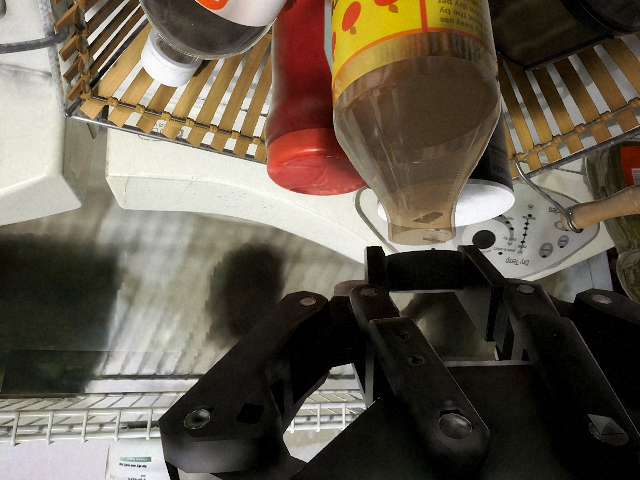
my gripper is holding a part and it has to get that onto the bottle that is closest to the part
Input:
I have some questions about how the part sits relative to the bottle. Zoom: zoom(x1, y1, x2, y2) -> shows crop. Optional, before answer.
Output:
zoom(360, 210, 470, 320)
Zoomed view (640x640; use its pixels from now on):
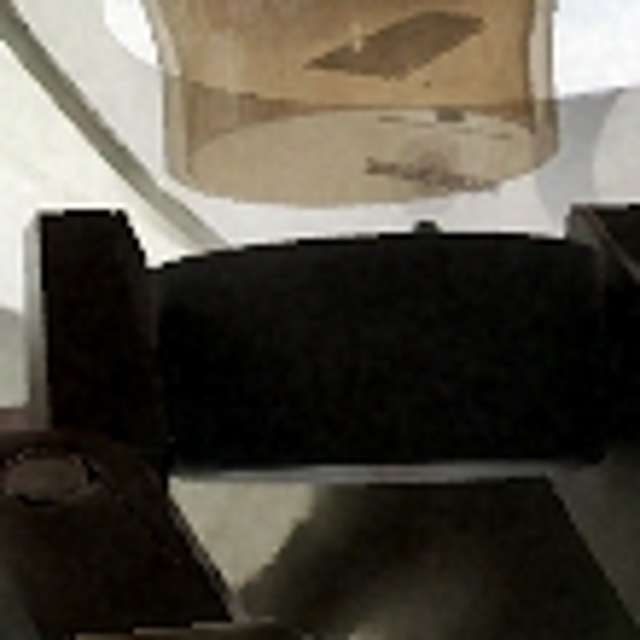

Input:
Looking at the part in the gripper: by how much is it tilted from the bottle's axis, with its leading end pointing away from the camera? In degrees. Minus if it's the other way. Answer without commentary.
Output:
-5

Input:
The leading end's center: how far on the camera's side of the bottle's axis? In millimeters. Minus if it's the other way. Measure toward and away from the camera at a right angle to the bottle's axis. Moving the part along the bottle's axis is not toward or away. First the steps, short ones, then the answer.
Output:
Leading end at (364, 264), bottle at (360, 160)
Gap along the axis ≈ 7.4 mm
Pushed straight on, it lands at (358, 158)
Its miss has a component of 2.5 px closer to the camera
Scale that way ≈ 3.91 px/mm
Offset = 2.5 / 3.91 = 0.6 mm
Answer: 0.6
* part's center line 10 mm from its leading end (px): (373, 413)
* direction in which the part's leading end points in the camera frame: [-0.02, -0.98, 0.18]
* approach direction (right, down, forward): [0.02, -0.96, 0.26]
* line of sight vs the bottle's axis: 75°
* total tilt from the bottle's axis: 6°
